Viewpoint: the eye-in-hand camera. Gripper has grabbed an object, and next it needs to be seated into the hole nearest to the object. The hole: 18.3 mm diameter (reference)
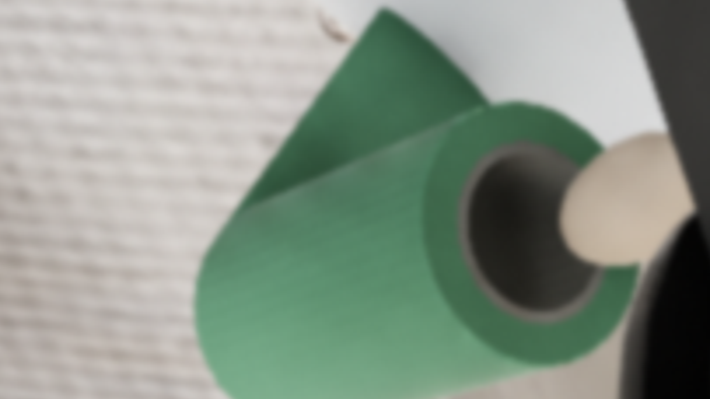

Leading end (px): [575, 234]
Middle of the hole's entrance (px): [535, 231]
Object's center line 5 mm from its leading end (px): [606, 217]
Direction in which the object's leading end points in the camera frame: [-0.75, 0.43, 0.50]
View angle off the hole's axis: 37.4 degrees
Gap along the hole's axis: 4.3 mm
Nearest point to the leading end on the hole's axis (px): [557, 223]
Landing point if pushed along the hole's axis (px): [553, 241]
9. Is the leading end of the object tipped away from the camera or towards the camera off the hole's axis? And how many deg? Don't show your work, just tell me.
12.8 degrees towards
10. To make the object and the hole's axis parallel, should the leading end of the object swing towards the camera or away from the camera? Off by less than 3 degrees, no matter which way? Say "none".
Away
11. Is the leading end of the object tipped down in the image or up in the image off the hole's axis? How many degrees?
7.2 degrees down
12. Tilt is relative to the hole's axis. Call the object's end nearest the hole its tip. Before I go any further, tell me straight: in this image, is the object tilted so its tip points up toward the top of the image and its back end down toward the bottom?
No
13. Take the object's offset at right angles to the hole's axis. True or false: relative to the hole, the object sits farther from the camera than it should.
True
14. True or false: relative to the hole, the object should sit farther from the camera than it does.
False
